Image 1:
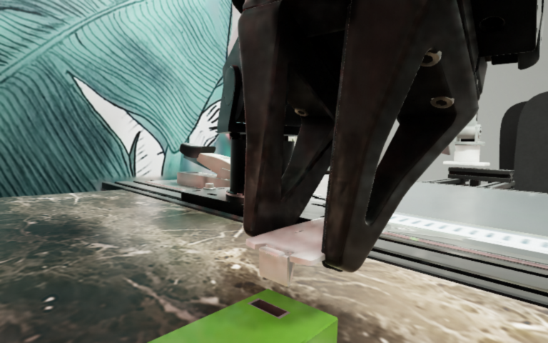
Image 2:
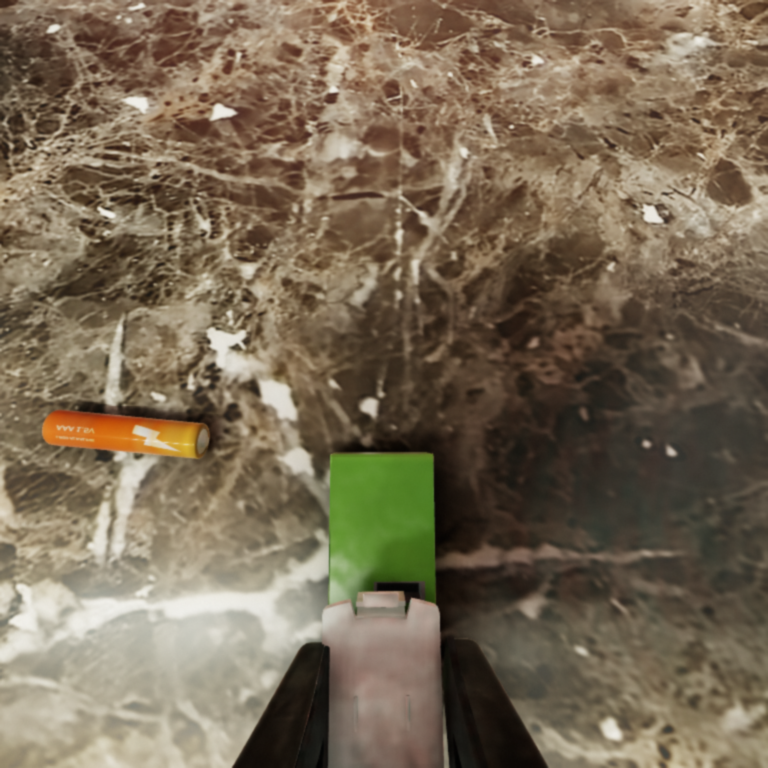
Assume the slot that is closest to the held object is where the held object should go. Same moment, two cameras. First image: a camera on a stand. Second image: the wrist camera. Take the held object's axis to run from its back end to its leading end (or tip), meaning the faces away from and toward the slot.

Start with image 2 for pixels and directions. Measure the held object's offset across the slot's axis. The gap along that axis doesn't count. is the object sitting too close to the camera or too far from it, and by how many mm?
too close to the camera, 4.0 mm
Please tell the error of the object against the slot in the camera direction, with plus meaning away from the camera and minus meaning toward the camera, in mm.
-4.0 mm
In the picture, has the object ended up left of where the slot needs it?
Yes
